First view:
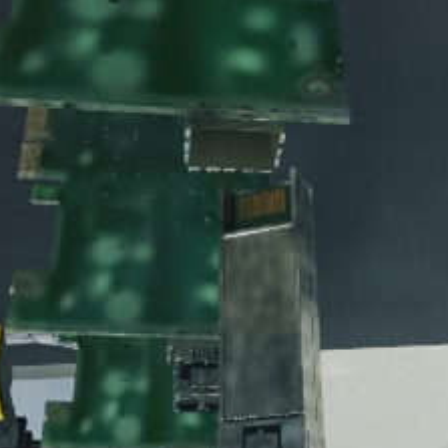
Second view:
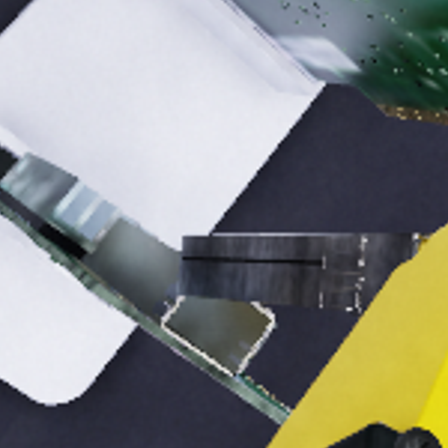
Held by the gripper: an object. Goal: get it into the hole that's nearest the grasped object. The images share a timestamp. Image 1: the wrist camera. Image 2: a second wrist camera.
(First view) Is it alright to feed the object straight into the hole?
Not yet. Swing the object's tail end 11° towards the camera, pivoting on its leading end. Roll it 30° clockwise, as seen from its tail end. Move the object 5.0 mm left and 7.0 mm towards the camera. Then slide it straight in.
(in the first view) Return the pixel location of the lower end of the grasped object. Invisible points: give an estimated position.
x=265, y=182
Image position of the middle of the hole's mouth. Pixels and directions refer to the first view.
x=233, y=149
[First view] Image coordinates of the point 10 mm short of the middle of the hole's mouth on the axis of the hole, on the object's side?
x=234, y=199
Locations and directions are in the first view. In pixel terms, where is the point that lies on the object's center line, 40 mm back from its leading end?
x=271, y=425
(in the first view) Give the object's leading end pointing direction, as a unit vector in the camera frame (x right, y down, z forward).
[-0.01, -0.93, 0.38]
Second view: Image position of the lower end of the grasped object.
x=220, y=267
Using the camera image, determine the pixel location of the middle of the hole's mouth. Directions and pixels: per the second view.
x=219, y=322
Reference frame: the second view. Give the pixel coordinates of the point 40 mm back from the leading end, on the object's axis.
x=373, y=273
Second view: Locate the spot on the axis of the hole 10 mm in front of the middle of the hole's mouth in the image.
x=244, y=339
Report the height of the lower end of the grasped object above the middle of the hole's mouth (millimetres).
1.3 mm
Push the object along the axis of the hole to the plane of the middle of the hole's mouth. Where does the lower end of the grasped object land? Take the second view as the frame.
x=217, y=265
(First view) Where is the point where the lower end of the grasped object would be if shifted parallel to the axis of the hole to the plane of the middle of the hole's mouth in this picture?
x=264, y=176
